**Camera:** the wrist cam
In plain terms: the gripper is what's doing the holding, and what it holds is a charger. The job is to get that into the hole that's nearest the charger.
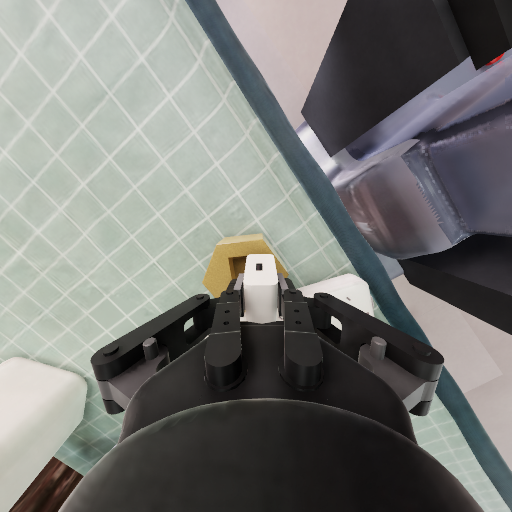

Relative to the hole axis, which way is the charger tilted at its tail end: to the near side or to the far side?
Far side
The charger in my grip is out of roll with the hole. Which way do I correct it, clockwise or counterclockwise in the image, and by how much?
Counterclockwise, by 5°.
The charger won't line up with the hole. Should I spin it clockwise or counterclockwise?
Spin it 5° counterclockwise.
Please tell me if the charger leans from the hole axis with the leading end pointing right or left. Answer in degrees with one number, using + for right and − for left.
-2
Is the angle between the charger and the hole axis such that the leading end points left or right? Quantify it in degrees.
2° left
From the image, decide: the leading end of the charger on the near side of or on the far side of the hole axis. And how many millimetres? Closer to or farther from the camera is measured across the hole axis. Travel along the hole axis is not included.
9.2 mm to the near side
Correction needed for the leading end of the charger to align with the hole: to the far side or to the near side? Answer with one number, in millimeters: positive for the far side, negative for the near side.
9.2
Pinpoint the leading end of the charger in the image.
[260, 275]
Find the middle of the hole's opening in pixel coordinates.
[244, 279]
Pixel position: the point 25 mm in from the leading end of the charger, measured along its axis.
[260, 290]
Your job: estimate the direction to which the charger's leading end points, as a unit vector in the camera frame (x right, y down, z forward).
[0.02, -0.45, 0.89]
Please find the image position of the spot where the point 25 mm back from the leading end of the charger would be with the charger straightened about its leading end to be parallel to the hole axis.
[260, 285]
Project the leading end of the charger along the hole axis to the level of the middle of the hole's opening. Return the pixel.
[260, 273]
